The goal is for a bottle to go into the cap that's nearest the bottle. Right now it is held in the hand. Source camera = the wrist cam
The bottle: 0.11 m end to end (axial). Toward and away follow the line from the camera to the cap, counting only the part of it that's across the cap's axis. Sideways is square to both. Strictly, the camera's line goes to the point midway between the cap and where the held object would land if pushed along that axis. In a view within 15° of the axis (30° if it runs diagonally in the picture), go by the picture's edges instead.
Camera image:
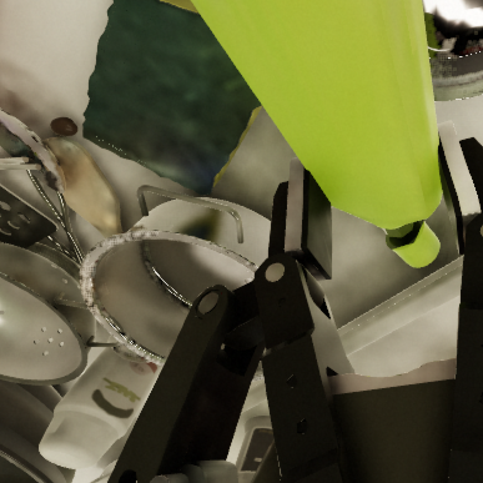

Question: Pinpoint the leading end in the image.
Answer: (397, 222)
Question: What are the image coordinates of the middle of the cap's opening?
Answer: (404, 231)
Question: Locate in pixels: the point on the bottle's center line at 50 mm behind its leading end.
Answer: (370, 152)
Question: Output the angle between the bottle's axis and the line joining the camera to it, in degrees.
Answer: 28°
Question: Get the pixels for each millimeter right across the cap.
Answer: 2.3
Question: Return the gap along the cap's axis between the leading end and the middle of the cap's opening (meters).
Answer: 0.006 m
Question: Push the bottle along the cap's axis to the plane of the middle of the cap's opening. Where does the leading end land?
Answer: (405, 230)
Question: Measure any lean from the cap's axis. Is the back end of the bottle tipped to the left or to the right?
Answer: right
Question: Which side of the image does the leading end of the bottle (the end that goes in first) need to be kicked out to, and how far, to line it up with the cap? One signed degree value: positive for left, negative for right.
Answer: -10°
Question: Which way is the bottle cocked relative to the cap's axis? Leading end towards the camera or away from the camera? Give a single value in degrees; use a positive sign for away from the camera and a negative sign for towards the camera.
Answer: 25
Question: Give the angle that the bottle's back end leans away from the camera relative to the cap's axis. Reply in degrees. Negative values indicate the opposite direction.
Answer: -25
